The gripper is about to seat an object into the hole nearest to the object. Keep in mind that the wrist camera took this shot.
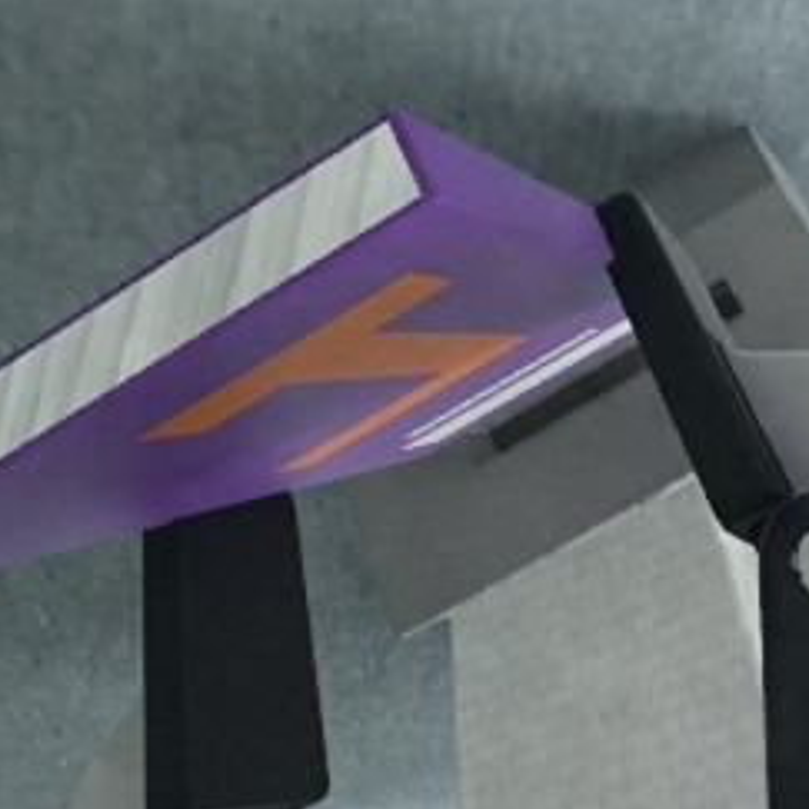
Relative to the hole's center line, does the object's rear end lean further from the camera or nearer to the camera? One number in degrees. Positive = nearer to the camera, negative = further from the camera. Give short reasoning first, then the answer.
If it were straight, the object would be seen about 19° from end-on
It's seen about 18° from end-on
Its rear end leans 19 - 18 = 1° nearer to the camera, so its leading end points further from the camera
Final answer: 1

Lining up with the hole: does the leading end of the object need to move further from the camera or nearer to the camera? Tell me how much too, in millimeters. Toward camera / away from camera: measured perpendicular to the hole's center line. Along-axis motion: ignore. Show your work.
Leading end at (557, 359), hole at (598, 373)
Gap along the axis ≈ 15.2 mm
Pushed straight in, it lands at (581, 363)
Its miss has a component of 17.8 px further from the camera
Scale that way ≈ 4.79 px/mm
Offset = 17.8 / 4.79 = 3.7 mm
Final answer: 3.7 mm nearer

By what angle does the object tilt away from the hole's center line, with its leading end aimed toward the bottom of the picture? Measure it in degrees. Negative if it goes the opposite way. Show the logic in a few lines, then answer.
Leading end at (557, 359)
50 mm back along its center line: (440, 365)
If it were straight, that would be at (435, 336)
The difference has a component of 27.7 px toward the bottom of the picture
At about 7.78 px/mm, that's 27.7 / 7.78 = 3.6 mm
Its rear end leans asin(3.6 / 50) = 4° that way, so its leading end points toward the top of the picture
Final answer: -4

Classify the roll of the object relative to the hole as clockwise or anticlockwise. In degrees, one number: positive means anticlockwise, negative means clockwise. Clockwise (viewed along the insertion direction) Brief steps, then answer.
Across its leading end, its midline runs from (548, 341) to (565, 376)
Matched to the hole, that would run from (548, 342) to (565, 376)
So it's rolled about 1° clockwise
Final answer: -1

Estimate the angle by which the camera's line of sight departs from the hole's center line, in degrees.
17

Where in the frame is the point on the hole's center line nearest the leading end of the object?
(574, 369)

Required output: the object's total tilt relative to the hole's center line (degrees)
4
